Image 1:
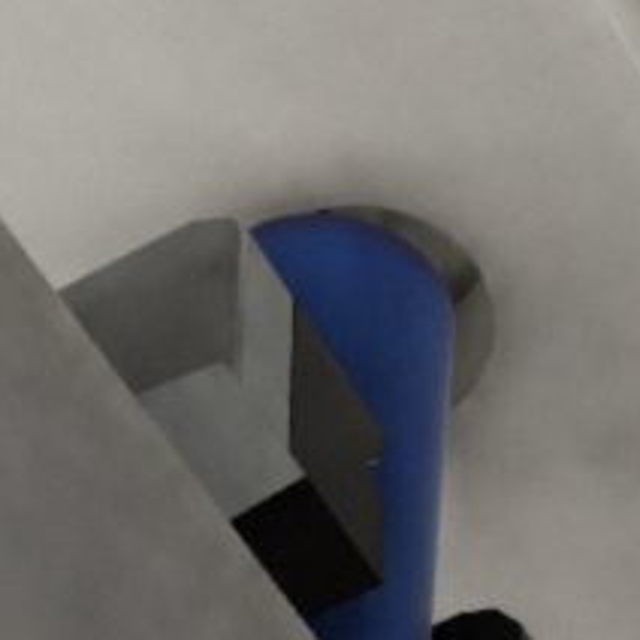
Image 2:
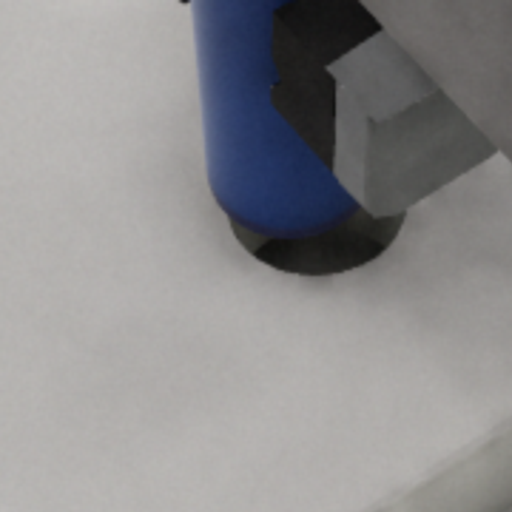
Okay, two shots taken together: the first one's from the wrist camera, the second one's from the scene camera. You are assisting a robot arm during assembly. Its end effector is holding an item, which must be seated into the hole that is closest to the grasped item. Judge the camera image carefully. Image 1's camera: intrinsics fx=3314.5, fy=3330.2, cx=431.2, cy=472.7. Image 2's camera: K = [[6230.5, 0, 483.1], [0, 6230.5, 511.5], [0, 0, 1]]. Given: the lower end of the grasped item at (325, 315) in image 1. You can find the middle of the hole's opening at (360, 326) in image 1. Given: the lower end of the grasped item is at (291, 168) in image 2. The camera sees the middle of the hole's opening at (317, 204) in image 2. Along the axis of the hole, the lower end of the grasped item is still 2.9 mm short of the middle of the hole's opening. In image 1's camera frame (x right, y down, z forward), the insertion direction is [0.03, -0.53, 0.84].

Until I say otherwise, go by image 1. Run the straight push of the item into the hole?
Not yet. Tilt the item's back end 8 deg to the near side, pivoting on its leading end. Move the item 0.0023 m right and 0.0022 m to the far side. Then push it straight in.
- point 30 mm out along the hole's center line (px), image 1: (333, 596)
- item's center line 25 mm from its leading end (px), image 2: (280, 25)
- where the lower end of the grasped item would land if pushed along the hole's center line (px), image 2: (292, 187)
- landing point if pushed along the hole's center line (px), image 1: (327, 292)
